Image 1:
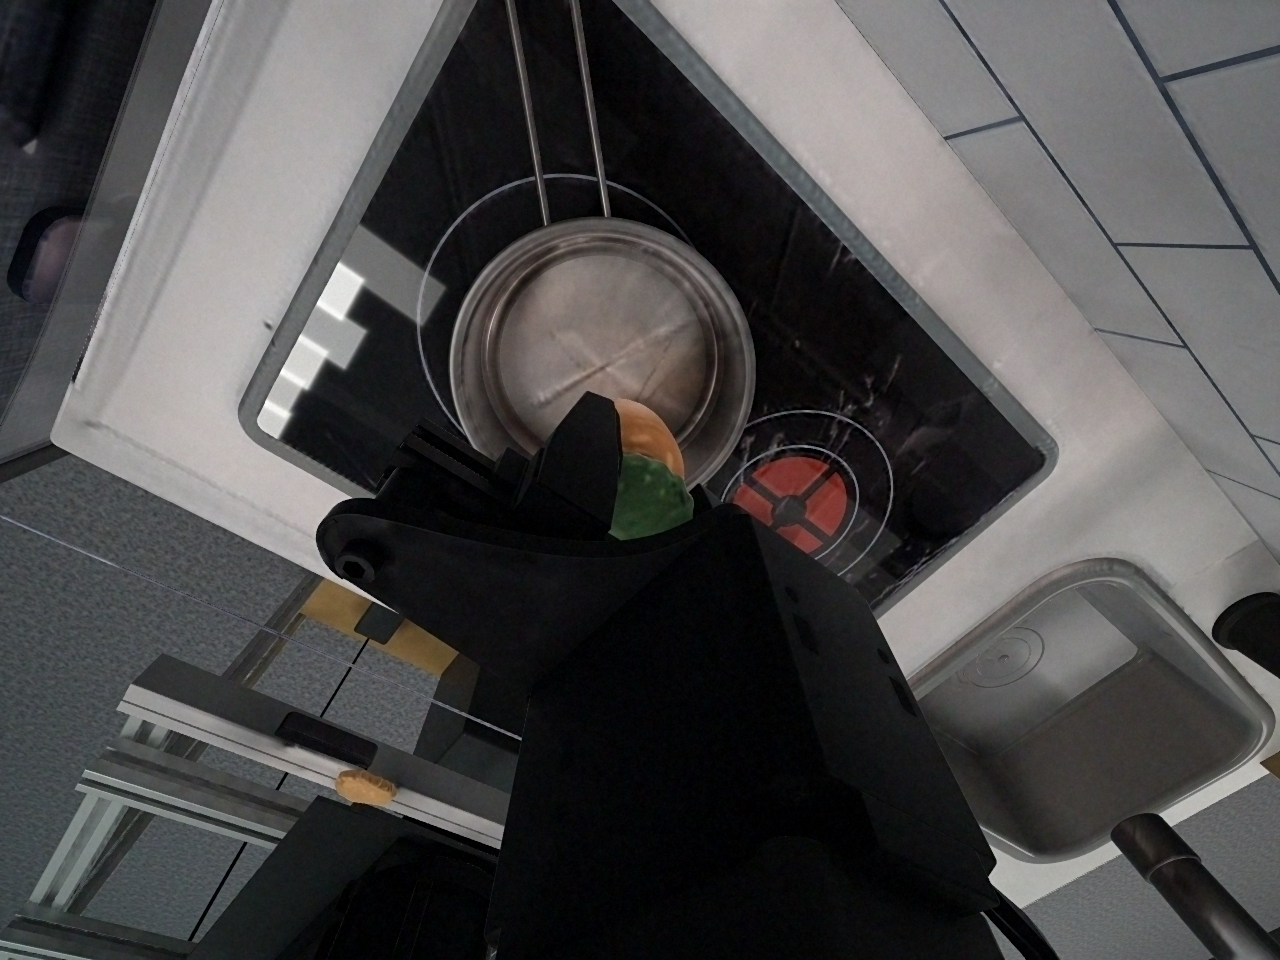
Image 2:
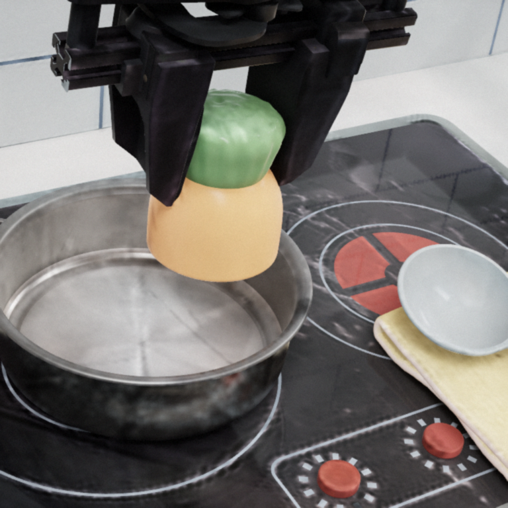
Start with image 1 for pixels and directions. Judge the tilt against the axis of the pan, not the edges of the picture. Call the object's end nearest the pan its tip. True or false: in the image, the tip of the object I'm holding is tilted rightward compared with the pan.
False

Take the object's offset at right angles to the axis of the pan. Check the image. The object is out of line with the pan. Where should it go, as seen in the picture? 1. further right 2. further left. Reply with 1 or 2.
2

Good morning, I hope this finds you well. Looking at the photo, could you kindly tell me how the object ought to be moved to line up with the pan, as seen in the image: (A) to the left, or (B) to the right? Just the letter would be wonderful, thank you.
A

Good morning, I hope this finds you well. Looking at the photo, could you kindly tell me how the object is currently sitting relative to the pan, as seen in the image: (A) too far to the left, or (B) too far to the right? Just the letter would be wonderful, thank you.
B

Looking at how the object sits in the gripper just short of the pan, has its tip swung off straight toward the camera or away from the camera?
Its tip has swung 2° away from the camera.

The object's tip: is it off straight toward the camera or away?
Away, by 2°.

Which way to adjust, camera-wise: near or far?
Near.
